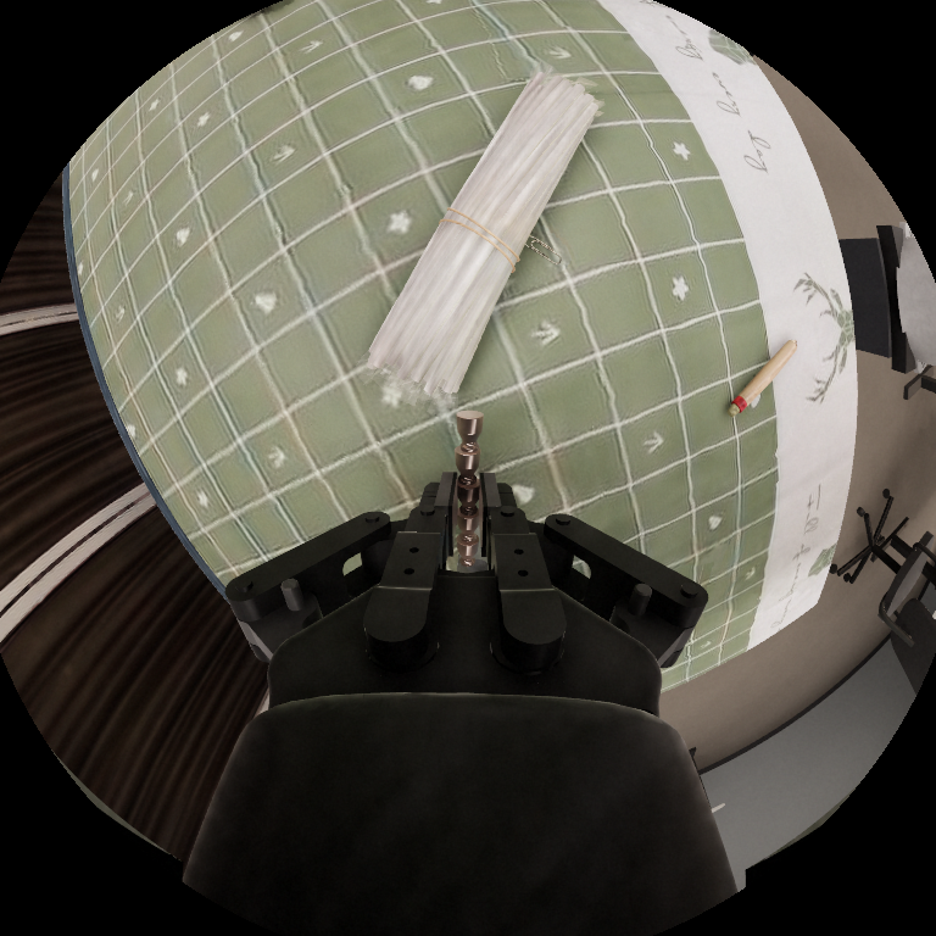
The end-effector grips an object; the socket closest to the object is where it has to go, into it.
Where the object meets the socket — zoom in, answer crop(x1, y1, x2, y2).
crop(400, 470, 530, 600)
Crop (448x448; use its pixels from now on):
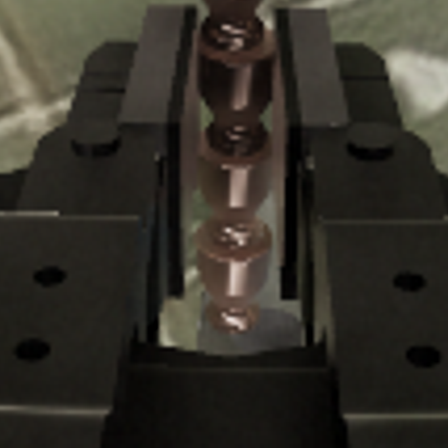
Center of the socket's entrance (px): [267, 331]
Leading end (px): [232, 318]
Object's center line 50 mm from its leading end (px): [235, 24]
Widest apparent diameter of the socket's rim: 79 px
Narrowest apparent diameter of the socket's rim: 49 px
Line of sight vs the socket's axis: 51 deg
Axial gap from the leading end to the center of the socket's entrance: 4 mm
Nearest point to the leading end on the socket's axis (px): [270, 313]
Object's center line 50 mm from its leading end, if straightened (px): [266, 19]
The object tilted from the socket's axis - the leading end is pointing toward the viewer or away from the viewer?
Away
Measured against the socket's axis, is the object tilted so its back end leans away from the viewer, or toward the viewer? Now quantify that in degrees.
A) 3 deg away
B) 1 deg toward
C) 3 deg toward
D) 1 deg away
C
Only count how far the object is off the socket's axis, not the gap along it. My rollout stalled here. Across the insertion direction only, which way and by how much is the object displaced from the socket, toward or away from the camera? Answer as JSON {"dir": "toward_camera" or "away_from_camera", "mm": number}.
{"dir": "toward_camera", "mm": 2}
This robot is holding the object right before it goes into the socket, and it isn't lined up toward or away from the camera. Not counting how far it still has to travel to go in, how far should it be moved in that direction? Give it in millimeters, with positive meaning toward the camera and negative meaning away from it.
-2 mm
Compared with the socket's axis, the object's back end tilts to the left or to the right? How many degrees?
Left, 4 deg
